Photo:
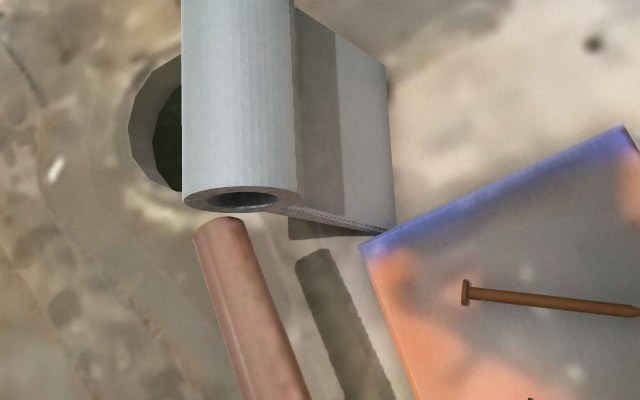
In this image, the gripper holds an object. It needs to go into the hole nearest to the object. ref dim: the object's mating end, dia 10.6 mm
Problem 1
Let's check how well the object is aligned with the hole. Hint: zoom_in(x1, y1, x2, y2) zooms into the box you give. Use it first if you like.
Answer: zoom_in(110, 110, 400, 400)
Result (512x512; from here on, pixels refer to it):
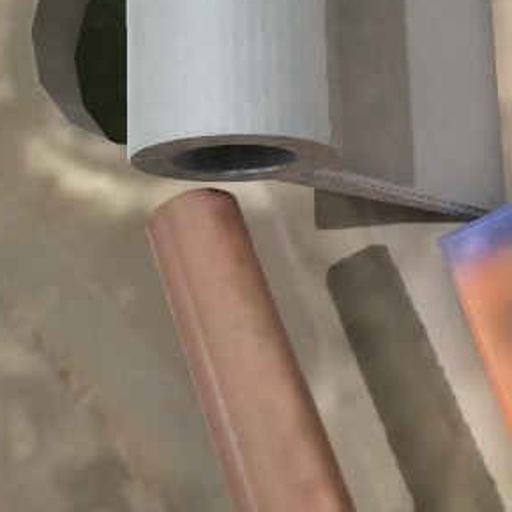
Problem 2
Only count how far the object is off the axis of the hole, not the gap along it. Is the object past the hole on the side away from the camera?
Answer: Yes
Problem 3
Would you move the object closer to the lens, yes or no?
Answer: Yes
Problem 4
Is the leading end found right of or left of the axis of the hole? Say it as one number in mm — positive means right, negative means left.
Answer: -4.8
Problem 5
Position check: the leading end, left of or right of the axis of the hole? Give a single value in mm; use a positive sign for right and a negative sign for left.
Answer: -4.8
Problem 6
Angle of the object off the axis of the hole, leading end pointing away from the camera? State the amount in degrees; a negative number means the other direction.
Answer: +14
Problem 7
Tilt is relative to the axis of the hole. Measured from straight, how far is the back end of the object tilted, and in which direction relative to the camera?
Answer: 14°, toward the camera
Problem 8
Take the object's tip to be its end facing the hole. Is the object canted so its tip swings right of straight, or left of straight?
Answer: Left
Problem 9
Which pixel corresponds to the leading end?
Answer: (188, 206)
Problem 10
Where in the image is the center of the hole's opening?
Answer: (234, 159)
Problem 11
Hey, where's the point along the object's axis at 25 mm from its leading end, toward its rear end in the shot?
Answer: (267, 431)
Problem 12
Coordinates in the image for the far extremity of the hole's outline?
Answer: (234, 174)
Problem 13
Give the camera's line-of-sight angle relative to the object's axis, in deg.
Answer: 66 degrees
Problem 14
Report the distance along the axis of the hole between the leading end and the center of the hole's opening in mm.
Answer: 4.2 mm
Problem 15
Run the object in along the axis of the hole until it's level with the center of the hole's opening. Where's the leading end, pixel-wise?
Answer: (188, 167)
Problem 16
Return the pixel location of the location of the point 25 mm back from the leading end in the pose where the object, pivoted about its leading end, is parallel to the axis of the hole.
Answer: (193, 454)
